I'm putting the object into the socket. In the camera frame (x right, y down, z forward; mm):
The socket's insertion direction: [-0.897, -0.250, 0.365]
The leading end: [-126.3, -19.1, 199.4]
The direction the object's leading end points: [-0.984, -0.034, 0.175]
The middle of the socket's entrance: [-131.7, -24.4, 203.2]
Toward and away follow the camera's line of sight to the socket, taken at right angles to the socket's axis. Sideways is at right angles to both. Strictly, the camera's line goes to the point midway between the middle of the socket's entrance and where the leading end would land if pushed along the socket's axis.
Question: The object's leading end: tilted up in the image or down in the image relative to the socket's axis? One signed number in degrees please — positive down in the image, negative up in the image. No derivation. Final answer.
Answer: +14
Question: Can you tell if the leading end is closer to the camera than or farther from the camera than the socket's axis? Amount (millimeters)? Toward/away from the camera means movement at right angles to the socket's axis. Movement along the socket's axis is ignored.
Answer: closer, 0.7 mm
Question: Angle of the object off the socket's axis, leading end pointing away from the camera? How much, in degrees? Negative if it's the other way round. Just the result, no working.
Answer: -10
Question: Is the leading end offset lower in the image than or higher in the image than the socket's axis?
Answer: lower
